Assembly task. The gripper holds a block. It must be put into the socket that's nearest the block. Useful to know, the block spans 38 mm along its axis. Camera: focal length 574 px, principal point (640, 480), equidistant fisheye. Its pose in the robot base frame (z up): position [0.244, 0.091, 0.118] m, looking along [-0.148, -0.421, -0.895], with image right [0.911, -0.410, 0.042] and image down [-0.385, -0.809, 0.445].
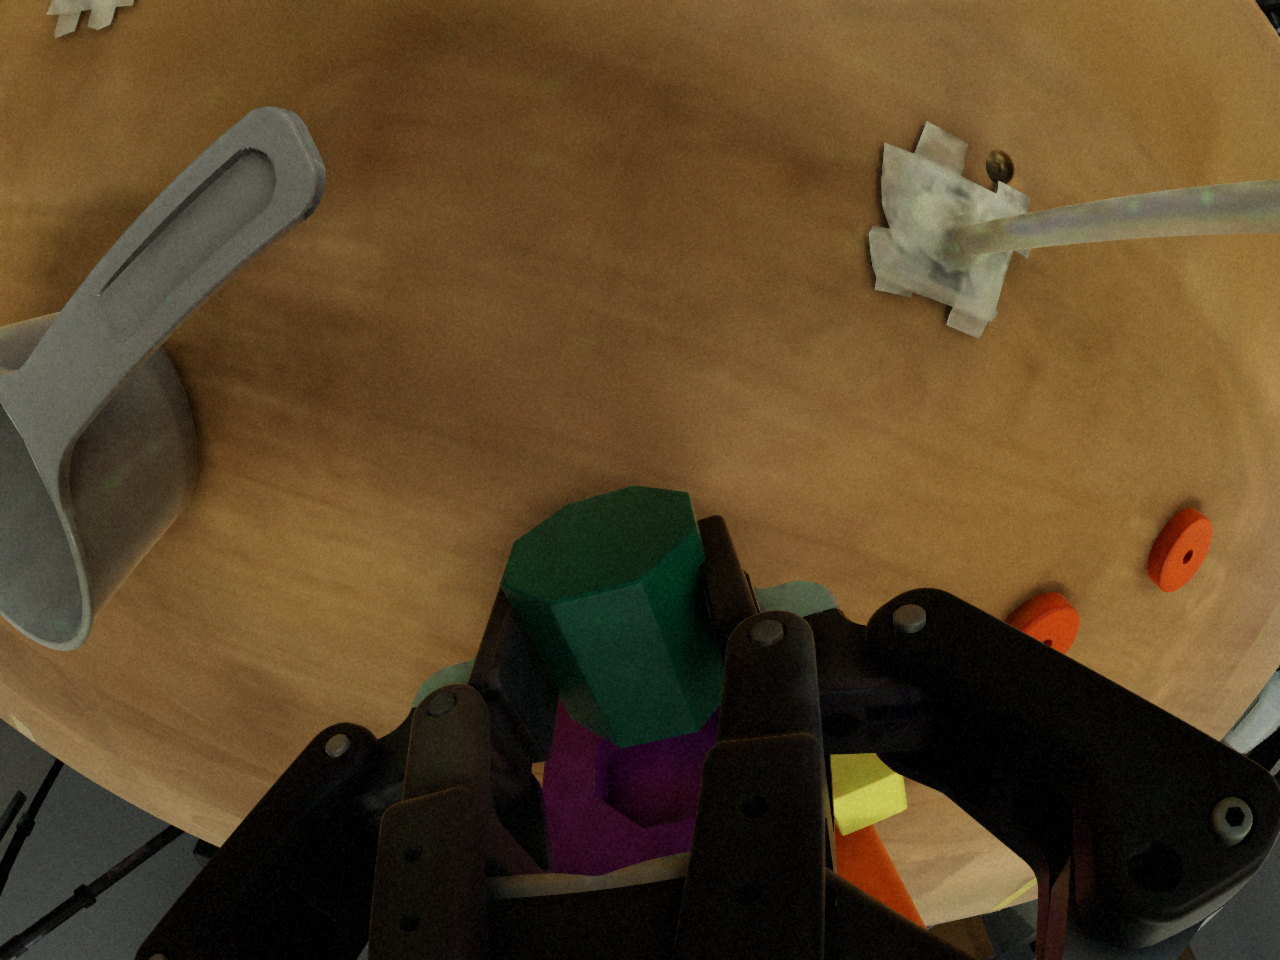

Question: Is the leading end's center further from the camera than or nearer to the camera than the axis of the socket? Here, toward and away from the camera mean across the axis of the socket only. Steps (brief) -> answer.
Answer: Leading end at (654, 678), socket at (670, 755)
Gap along the axis ≈ 23.2 mm
Pushed straight in, it lands at (679, 738)
Its miss has a component of 12.3 px further from the camera
Scale that way ≈ 3.14 px/mm
Offset = 12.3 / 3.14 = 3.9 mm
Answer: further

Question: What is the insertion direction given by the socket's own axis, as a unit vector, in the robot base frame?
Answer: [-0.14, -0.99, 0.00]

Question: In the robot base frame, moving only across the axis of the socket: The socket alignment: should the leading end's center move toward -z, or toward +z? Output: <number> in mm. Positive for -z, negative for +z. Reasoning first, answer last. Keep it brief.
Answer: Move to the right ≈ -3.6 mm, along [0.96, -0.14, -0.23]
Move further from the camera ≈ -3.9 mm, along [-0.23, 0.03, -0.97]
z: -3.6 × -0.23 + -3.9 × -0.97 = 4.6 mm
Answer: -4.6

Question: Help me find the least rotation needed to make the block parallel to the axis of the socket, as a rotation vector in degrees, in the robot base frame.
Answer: [3, 0, -1]

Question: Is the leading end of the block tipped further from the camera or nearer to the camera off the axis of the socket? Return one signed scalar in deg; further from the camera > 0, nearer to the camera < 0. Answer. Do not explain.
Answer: -3
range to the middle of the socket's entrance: 14.4 cm
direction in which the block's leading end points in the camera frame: [0.29, 0.88, 0.39]
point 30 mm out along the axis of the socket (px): (635, 675)
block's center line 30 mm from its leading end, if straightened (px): (612, 574)
